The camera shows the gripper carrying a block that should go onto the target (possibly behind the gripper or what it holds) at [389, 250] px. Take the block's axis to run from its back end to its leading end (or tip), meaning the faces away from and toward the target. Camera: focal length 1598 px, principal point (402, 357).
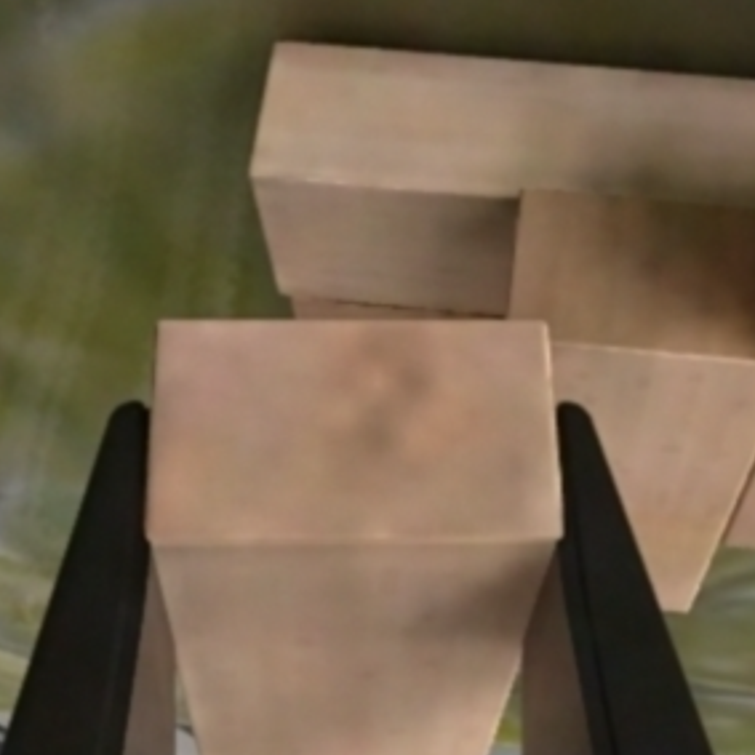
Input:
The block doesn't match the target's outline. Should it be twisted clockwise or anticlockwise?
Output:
anticlockwise
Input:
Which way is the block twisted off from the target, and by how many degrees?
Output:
Clockwise, 4.4°
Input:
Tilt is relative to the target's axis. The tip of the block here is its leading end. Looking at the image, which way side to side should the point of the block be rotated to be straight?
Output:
Right
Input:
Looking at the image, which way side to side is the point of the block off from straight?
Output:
Left
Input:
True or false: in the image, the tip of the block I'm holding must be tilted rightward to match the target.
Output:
True
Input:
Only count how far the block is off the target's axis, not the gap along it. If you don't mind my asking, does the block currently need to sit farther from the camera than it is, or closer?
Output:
farther
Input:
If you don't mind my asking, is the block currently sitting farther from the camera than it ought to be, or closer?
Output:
closer
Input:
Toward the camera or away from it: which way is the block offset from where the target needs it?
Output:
Toward
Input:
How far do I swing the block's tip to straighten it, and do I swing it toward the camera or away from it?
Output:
5.1°, toward the camera
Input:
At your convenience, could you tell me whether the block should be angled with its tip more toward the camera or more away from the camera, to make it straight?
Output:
Toward
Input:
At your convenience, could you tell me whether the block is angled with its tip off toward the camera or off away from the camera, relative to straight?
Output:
Away
